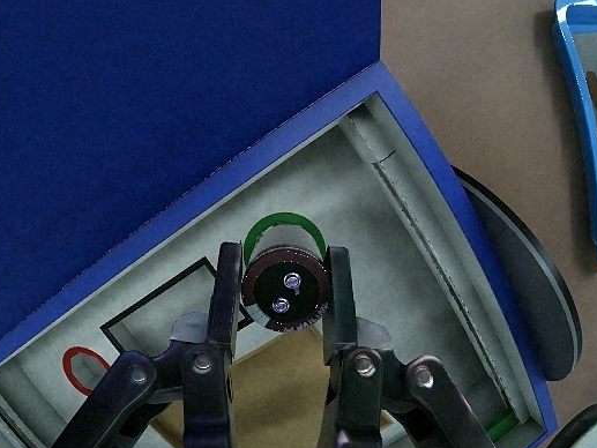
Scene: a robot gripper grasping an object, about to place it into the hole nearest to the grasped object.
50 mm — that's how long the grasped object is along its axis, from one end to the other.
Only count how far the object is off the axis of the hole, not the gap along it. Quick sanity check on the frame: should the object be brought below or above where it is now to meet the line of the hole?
Below

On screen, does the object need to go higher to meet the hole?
No
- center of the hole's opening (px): (284, 253)
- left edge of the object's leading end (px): (253, 255)
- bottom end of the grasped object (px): (286, 256)
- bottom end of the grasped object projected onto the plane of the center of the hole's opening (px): (284, 245)

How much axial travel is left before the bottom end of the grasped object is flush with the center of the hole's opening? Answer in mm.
Can't tell exactly when looking along the axis: about 19 to 38 mm. A side view would help.

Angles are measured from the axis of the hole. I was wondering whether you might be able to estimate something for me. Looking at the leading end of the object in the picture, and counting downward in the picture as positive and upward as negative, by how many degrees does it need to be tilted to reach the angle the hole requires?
+2.2°

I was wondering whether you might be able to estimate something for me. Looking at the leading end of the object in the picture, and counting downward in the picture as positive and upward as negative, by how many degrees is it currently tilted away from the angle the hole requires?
-2.2°

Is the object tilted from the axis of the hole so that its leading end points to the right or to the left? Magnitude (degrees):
1.4° right

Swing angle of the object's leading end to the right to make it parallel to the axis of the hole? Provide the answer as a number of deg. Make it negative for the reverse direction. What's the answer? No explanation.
-1.4
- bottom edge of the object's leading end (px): (285, 286)
